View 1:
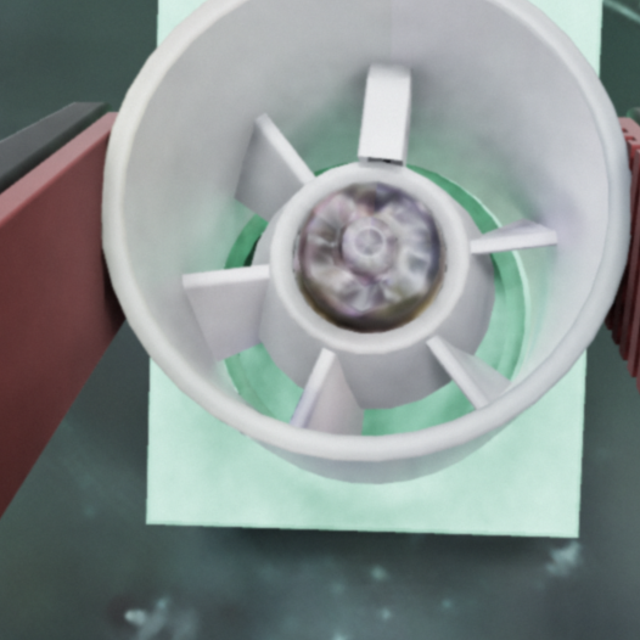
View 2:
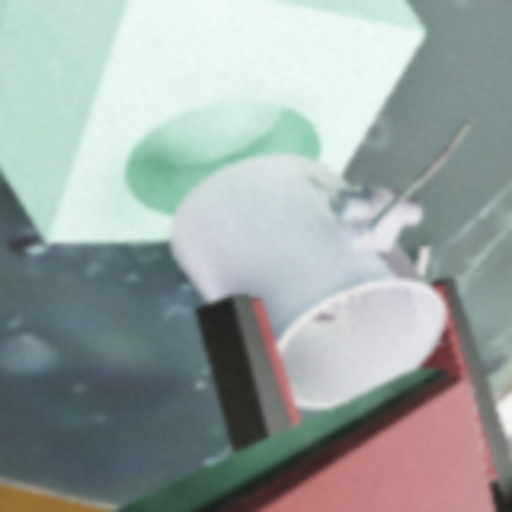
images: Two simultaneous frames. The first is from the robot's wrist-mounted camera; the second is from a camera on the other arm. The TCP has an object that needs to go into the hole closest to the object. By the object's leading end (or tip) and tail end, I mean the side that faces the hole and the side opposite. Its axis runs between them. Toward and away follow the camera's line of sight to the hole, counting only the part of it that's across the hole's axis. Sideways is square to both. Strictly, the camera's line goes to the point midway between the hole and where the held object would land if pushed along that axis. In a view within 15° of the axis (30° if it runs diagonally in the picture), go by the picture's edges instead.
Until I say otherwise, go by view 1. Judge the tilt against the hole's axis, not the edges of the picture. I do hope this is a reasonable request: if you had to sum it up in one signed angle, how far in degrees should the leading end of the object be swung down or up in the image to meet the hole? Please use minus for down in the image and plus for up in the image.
+11°

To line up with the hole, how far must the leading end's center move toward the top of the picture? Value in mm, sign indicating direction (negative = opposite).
0.2
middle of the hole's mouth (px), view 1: [371, 314]
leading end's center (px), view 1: [373, 311]
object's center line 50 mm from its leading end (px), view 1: [366, 209]
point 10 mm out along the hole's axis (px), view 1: [371, 313]
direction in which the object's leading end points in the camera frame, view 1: [0.01, 0.14, 0.99]
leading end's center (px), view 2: [267, 224]
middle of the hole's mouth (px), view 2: [229, 163]
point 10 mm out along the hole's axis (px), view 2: [245, 189]
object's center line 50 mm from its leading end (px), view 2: [354, 335]
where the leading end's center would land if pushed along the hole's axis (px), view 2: [229, 164]
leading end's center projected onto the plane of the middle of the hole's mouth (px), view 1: [372, 316]

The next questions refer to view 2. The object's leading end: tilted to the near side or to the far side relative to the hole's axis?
far side

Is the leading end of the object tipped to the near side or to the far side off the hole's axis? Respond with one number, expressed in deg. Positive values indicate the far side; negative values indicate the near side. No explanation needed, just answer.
10
